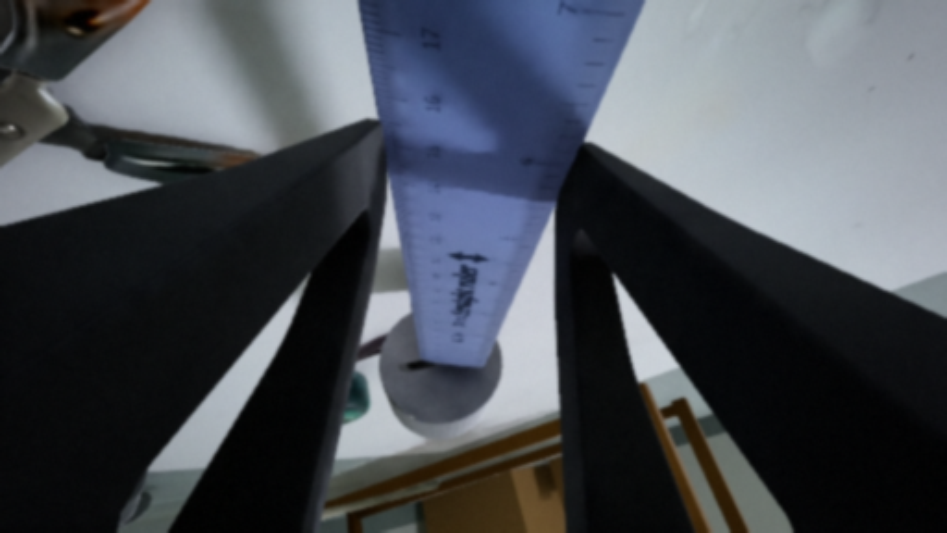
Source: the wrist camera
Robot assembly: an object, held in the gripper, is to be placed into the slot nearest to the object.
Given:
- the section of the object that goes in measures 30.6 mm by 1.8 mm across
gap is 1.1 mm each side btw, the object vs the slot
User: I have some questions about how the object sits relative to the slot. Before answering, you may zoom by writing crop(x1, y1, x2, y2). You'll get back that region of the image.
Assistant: crop(360, 220, 560, 420)
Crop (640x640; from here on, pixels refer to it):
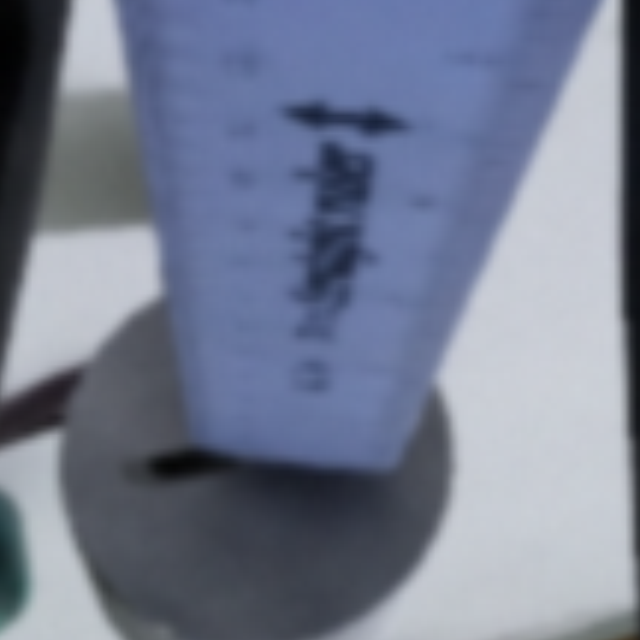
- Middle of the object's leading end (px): [294, 457]
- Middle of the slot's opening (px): [258, 447]
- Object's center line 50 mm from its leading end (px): [305, 367]
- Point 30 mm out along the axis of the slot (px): [260, 375]
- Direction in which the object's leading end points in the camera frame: [-0.07, 0.41, 0.91]
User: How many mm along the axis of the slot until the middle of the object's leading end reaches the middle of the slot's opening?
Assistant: Unclear at this size: about 0 to 4 mm. A closer look would settle it.
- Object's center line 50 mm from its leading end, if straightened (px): [306, 327]
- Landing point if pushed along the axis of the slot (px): [294, 459]
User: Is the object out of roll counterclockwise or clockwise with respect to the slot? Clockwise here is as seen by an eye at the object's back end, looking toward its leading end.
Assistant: Clockwise
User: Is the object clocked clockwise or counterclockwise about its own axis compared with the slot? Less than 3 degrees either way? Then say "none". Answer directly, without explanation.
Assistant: Clockwise
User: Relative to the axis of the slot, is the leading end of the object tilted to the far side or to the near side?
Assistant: Far side
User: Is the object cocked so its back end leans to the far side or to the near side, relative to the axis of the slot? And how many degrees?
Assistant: Near side, 5.8 degrees
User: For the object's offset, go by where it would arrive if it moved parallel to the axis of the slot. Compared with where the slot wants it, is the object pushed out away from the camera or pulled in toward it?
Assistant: Pulled in
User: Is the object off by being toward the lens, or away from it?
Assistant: Toward the lens, 2 mm.
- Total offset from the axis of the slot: 6 mm
